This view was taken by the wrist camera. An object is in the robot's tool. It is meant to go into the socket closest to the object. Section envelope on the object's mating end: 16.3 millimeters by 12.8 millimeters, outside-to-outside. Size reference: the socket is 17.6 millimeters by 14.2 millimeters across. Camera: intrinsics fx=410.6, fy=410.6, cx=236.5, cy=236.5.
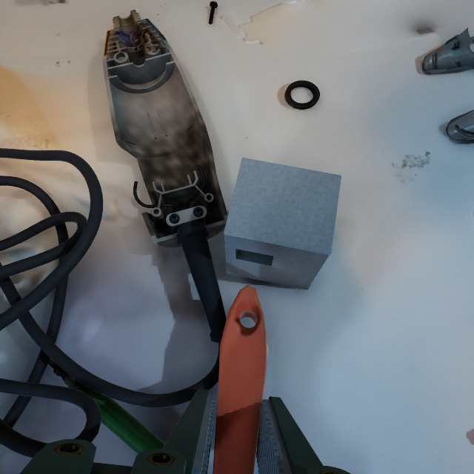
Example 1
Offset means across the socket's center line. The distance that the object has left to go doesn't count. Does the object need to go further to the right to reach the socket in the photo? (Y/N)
N
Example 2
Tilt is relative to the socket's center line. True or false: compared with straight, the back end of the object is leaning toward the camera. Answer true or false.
true
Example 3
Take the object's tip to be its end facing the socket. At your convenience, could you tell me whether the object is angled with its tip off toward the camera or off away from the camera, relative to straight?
Away
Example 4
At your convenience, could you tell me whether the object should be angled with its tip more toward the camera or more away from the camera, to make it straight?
Toward
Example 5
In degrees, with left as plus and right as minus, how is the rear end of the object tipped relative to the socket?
-4°
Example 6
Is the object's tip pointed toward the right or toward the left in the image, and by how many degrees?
Toward the left, 4°
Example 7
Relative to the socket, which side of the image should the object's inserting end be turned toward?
Right
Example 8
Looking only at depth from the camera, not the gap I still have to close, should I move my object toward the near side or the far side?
Toward the near side.
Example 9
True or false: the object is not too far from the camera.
False
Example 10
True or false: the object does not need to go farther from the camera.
True
